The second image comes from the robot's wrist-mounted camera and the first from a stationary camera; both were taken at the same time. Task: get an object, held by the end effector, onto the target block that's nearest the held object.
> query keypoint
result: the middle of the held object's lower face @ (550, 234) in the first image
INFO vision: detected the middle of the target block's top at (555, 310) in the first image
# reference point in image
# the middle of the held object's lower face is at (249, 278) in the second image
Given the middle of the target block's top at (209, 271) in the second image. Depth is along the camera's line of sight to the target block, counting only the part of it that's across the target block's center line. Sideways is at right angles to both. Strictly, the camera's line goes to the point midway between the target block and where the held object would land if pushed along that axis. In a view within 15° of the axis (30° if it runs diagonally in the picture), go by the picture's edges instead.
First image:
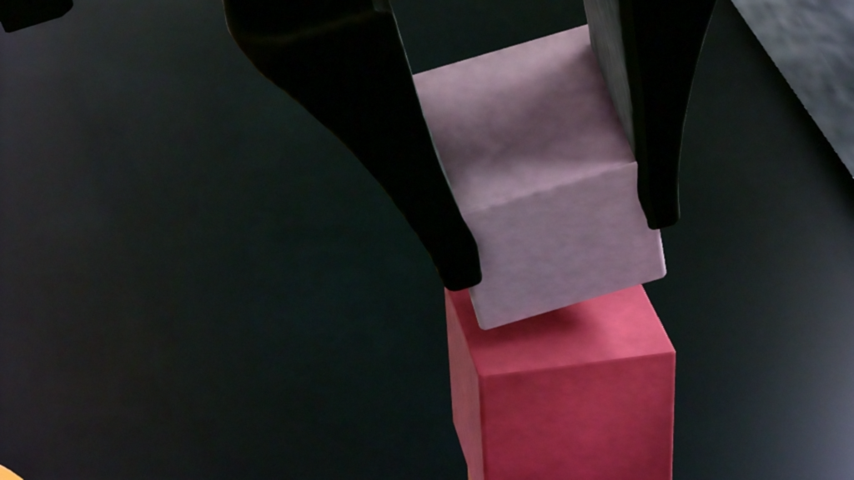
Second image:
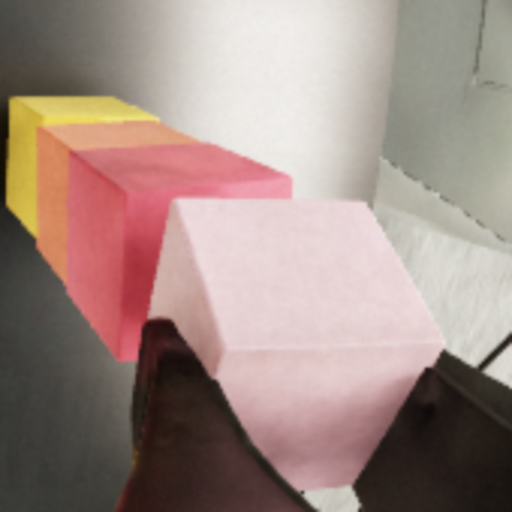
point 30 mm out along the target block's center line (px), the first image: (554, 170)
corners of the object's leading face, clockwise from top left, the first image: (439, 194), (615, 141), (669, 277), (481, 333)
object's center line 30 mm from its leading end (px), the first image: (525, 127)
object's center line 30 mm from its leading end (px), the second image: (299, 411)
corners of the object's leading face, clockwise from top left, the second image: (170, 194), (365, 199), (310, 345), (139, 349)
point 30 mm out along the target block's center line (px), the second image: (294, 340)
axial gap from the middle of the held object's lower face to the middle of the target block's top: 14.2 mm
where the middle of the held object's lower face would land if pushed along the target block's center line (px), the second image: (211, 250)
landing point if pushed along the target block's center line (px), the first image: (551, 298)
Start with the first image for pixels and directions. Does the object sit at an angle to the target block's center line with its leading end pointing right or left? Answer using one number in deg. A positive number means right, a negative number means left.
8
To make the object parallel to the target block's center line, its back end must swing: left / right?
right
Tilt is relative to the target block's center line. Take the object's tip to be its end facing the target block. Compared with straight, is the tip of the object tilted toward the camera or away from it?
The tip is tilted 20° away from the camera.
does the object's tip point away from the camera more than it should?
yes
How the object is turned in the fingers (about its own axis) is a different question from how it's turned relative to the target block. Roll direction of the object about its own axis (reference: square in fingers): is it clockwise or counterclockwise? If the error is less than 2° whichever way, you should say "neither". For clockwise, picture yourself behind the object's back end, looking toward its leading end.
neither
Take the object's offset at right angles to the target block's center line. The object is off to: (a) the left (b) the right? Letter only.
a
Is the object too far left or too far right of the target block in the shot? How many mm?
Left, 0.8 mm
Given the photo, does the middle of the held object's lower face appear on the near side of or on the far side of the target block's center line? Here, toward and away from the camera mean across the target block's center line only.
far side
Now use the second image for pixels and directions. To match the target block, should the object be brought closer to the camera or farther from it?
Farther
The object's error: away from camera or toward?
Toward the camera.
